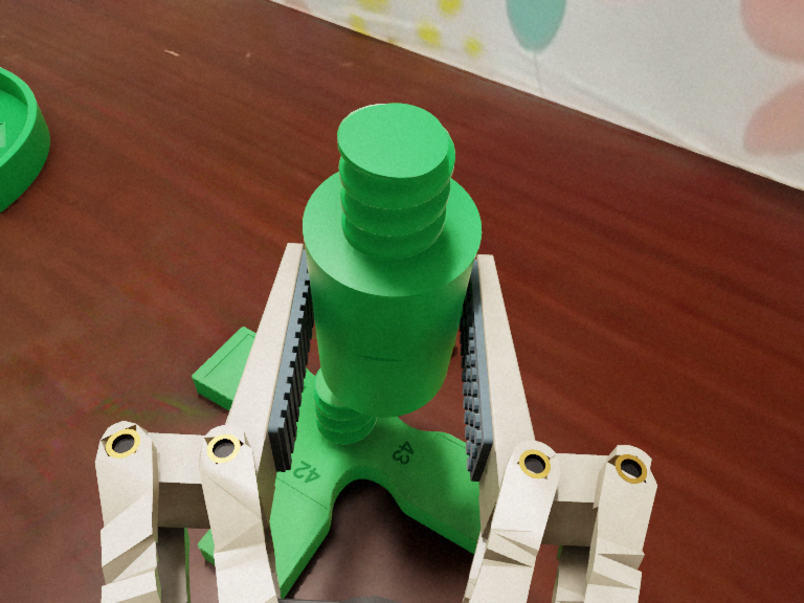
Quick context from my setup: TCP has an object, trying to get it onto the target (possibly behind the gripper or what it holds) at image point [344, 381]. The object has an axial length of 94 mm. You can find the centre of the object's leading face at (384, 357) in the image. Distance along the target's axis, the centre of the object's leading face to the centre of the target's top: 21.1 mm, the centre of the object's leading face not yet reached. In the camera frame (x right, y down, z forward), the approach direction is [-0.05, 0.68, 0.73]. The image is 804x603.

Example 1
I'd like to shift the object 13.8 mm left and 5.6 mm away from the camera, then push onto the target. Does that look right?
Not yet. Tilt the object's upper end 9 degrees away from the camera, pivoting on its lower end. Then make that move, and slide it straight on.
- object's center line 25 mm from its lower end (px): (387, 316)
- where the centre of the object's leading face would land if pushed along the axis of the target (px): (383, 393)
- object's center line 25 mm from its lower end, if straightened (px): (386, 305)
